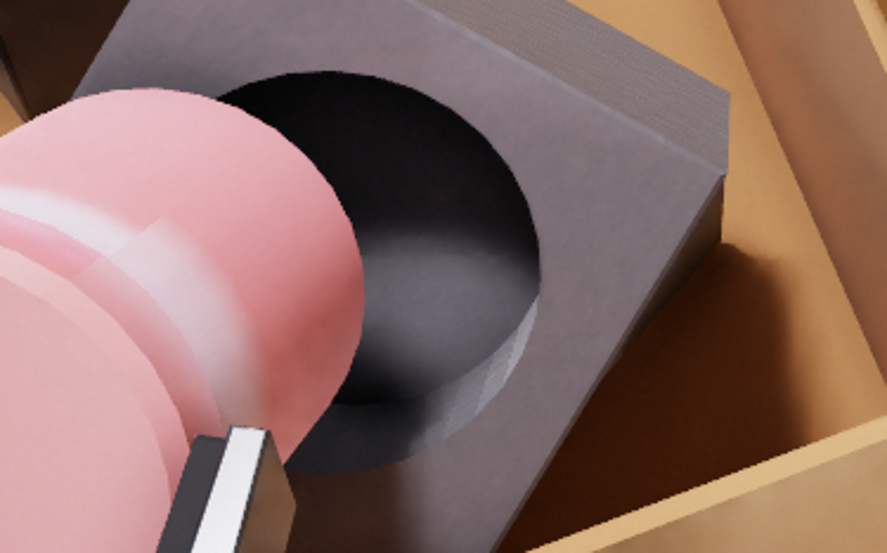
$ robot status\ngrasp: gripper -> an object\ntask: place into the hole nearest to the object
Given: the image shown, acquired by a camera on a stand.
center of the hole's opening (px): [326, 274]
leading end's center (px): [156, 288]
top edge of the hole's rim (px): [316, 70]
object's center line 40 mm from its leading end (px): [29, 397]
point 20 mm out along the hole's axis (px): [301, 319]
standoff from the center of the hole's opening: 4.5 mm
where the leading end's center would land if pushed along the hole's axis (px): [164, 278]

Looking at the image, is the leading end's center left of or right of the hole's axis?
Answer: left

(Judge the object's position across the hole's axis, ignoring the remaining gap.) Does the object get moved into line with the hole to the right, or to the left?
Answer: right

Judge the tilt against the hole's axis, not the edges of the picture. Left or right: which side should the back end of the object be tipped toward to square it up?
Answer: Right

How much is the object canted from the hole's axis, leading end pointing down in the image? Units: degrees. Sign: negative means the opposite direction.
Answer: -1
